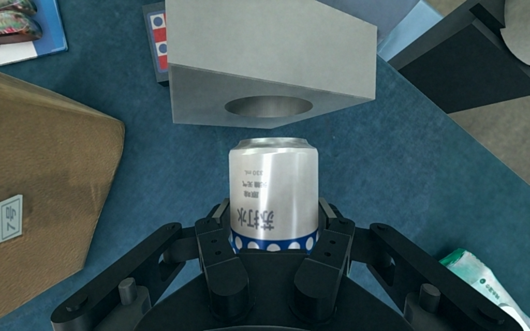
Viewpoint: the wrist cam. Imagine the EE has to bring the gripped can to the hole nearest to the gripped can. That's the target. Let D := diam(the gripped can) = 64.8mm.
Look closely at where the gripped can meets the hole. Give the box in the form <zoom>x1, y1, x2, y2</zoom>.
<zoom>190, 30, 410, 250</zoom>
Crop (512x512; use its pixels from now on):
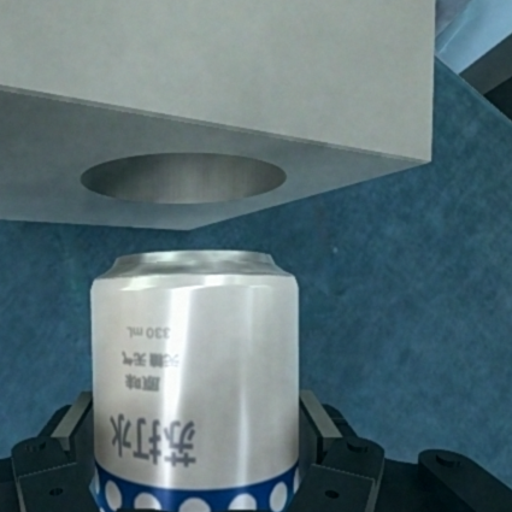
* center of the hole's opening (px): (182, 183)
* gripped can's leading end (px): (193, 257)
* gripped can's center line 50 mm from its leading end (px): (194, 411)
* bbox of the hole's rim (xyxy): [79, 152, 286, 203]
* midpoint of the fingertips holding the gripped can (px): (195, 417)
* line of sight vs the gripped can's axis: 85°

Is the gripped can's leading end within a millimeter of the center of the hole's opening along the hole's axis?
no
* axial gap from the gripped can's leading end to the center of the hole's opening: 25.3 mm
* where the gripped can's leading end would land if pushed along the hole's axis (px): (192, 177)

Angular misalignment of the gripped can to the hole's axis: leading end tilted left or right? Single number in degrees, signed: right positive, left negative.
0

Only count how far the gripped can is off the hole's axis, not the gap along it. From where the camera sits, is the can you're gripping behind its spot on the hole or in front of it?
In front

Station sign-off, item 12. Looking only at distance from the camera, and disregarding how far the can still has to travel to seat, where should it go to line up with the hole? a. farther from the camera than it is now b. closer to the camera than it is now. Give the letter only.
a

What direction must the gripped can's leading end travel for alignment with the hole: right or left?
left

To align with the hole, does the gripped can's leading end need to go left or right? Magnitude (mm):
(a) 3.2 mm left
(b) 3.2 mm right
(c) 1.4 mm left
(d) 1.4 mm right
a
